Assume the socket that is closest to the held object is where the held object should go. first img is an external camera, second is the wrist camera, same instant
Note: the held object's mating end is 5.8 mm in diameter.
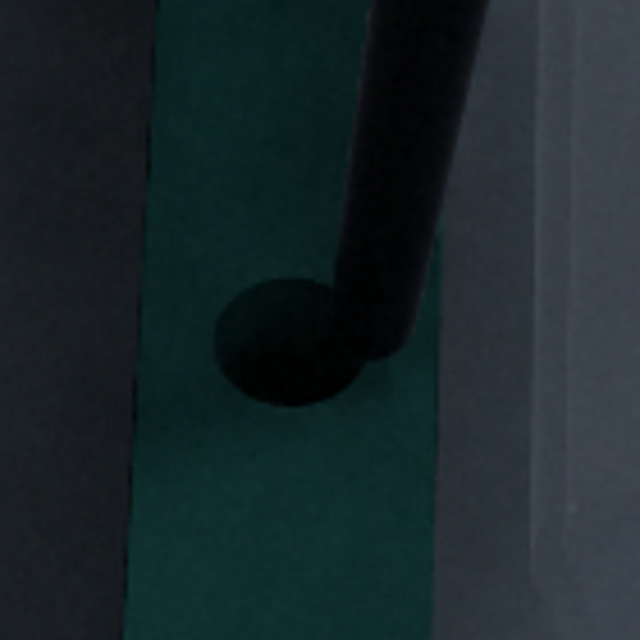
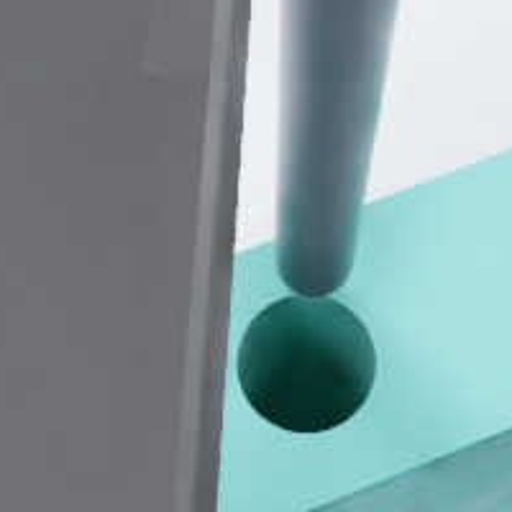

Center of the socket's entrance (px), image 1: (291, 341)
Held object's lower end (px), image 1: (368, 340)
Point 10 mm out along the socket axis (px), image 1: (292, 230)
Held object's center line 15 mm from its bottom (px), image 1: (396, 179)
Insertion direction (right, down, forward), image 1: [-0.03, 0.59, 0.80]
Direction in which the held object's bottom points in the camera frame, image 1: [-0.11, 0.56, 0.82]
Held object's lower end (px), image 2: (312, 273)
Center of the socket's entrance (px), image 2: (306, 363)
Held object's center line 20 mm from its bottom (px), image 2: (327, 126)
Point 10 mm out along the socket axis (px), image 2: (313, 313)
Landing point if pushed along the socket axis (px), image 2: (310, 288)
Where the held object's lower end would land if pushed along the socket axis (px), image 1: (367, 373)
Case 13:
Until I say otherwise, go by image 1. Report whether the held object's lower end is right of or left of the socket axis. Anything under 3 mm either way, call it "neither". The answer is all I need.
Right
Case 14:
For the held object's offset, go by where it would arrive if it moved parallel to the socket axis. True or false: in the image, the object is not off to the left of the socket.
True
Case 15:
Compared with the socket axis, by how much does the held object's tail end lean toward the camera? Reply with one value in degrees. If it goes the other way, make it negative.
2
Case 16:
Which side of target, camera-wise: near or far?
Near.
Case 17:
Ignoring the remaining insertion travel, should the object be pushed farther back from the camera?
Yes.
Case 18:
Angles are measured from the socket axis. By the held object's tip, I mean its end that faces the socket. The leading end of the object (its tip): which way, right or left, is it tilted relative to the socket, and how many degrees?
Left, 5°
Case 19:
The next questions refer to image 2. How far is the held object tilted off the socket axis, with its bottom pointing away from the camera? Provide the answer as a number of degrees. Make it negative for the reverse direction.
-5
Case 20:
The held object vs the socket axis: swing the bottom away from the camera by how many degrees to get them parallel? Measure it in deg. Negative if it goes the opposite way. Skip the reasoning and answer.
5
